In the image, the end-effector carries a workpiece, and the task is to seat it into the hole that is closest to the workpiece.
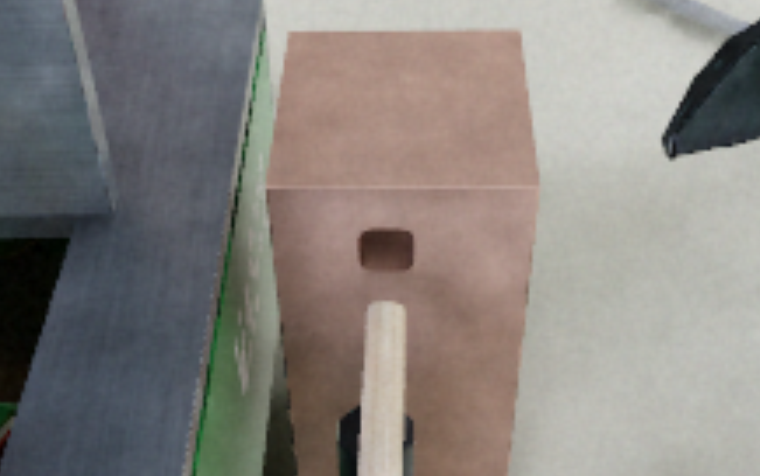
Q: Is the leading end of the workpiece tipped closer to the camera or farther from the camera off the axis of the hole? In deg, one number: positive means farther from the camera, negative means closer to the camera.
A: 6
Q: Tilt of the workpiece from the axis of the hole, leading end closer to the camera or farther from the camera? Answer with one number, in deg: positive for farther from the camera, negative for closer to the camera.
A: 6
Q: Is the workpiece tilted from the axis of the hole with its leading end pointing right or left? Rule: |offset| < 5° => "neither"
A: neither
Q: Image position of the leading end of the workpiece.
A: (386, 315)
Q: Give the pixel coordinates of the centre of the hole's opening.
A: (386, 250)
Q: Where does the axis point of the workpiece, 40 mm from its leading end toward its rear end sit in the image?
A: (381, 455)
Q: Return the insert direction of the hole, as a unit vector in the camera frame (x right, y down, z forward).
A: [0.04, -0.71, 0.70]
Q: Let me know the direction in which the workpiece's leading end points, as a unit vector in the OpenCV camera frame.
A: [0.05, -0.64, 0.77]
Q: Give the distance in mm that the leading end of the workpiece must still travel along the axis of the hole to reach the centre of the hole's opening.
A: 22.3 mm
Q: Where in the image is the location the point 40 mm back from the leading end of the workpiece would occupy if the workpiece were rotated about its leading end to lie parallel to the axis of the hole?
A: (382, 470)
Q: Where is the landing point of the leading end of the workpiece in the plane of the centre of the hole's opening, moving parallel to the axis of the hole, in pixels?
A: (388, 244)
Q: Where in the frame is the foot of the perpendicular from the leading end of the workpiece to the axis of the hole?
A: (384, 321)
